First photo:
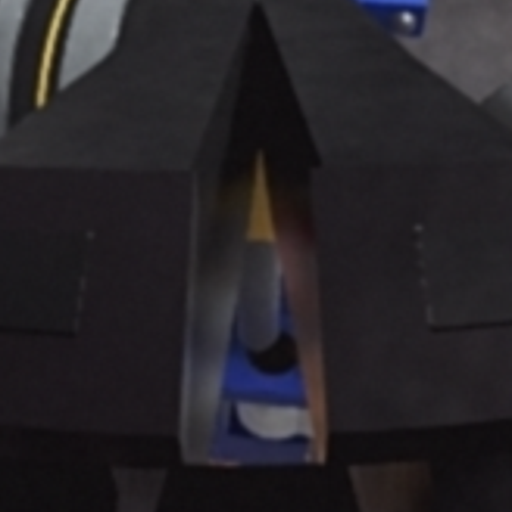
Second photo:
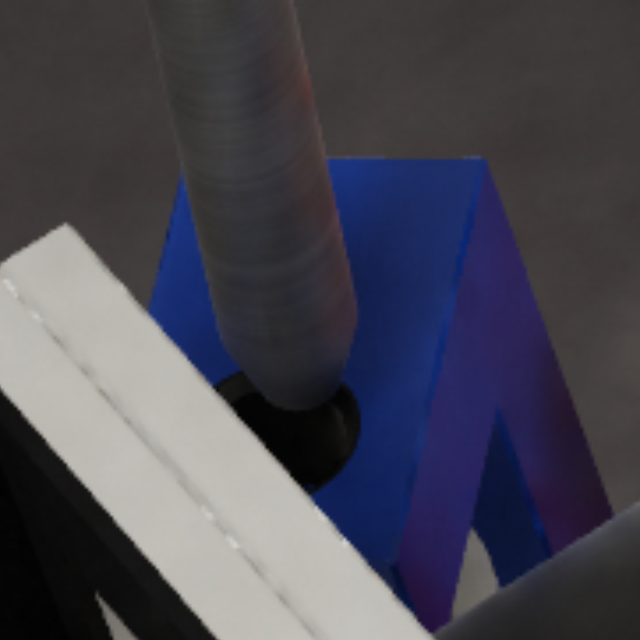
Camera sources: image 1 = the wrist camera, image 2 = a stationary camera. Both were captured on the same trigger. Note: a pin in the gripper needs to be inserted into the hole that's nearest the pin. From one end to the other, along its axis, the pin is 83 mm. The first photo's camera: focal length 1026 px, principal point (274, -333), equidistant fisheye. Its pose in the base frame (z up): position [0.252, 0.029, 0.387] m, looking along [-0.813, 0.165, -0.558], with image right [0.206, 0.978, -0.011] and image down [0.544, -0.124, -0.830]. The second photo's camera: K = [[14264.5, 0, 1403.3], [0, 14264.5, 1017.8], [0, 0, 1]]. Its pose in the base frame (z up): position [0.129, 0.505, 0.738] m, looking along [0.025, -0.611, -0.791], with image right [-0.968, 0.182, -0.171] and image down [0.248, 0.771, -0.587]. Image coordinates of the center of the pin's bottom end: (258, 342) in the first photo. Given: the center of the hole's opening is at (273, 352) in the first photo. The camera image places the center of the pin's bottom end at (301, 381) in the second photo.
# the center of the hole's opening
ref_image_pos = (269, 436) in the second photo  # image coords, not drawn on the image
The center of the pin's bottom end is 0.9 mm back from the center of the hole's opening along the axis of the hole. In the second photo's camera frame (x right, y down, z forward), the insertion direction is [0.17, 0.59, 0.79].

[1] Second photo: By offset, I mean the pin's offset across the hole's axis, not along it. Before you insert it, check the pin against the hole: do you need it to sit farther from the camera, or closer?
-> Closer
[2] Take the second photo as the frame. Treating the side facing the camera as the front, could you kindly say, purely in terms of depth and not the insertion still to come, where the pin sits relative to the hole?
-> Behind it
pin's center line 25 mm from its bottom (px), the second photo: (232, 63)
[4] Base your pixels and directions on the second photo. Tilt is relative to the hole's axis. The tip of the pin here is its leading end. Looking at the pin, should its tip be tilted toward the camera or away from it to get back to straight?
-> toward
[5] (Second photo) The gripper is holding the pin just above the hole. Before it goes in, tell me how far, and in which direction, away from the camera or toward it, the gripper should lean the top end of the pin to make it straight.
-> 3 degrees, away from the camera
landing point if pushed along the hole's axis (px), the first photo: (258, 344)
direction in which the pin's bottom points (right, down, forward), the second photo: [0.07, 0.58, 0.81]
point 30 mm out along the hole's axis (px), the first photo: (271, 296)
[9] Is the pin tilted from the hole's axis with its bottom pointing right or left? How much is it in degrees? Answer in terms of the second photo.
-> left, 5°
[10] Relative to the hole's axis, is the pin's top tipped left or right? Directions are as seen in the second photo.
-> right
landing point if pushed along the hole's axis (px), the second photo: (305, 392)
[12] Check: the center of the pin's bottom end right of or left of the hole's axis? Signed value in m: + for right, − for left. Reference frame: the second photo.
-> 0.002
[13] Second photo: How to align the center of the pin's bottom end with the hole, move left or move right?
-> left
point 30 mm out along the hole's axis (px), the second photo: (123, 50)
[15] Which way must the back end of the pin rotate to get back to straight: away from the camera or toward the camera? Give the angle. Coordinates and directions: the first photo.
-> Toward the camera, 6°
